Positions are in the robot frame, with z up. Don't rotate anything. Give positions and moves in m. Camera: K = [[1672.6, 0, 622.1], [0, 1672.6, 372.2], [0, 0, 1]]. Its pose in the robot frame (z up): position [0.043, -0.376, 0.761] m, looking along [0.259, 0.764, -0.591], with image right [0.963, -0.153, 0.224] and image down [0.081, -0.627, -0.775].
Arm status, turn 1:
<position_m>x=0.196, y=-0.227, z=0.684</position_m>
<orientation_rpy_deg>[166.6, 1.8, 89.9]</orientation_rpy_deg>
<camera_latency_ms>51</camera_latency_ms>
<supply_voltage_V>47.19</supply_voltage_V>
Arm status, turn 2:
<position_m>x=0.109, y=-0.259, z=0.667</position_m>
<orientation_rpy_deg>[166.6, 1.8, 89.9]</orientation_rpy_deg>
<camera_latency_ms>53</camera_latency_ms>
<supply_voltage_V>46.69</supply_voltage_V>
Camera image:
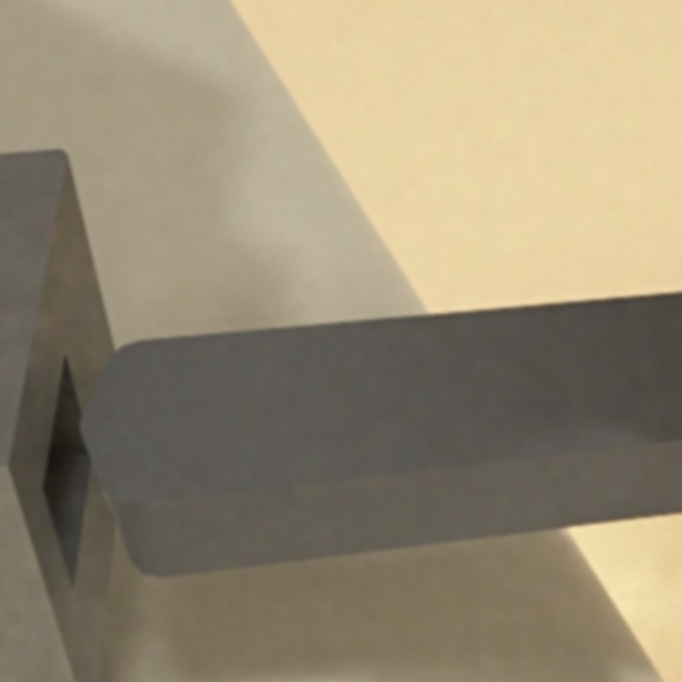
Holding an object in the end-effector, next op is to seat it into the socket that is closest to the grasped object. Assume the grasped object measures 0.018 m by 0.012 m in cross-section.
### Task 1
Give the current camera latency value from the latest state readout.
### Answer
53 ms
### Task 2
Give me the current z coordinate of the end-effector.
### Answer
0.667
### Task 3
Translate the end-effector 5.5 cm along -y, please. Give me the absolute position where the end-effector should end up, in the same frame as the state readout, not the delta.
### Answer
x=0.109, y=-0.314, z=0.667
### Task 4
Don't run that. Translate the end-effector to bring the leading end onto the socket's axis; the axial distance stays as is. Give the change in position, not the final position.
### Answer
x=0.000, y=0.001, z=-0.001
